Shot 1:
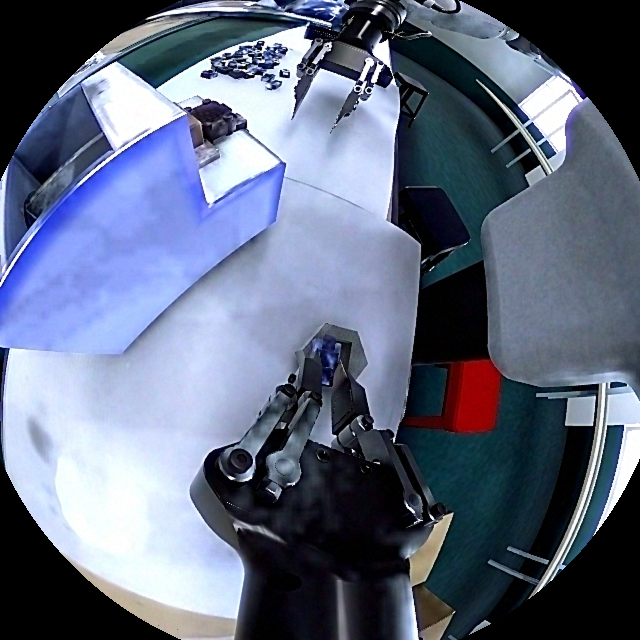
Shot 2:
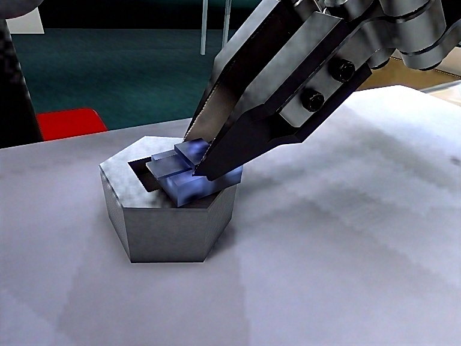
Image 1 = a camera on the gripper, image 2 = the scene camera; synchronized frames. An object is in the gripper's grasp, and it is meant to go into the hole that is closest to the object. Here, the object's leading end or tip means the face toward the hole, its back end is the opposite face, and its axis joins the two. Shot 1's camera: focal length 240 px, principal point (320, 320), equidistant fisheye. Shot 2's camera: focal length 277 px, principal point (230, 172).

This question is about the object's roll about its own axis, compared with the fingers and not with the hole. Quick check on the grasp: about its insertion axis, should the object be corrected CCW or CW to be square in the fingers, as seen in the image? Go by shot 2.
CW
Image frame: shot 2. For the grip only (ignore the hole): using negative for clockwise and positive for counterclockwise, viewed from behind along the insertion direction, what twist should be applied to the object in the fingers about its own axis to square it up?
-17°
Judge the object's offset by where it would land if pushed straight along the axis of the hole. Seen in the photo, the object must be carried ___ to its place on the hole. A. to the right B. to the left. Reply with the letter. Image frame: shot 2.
B
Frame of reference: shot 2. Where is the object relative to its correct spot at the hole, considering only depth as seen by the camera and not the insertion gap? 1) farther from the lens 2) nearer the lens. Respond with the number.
2
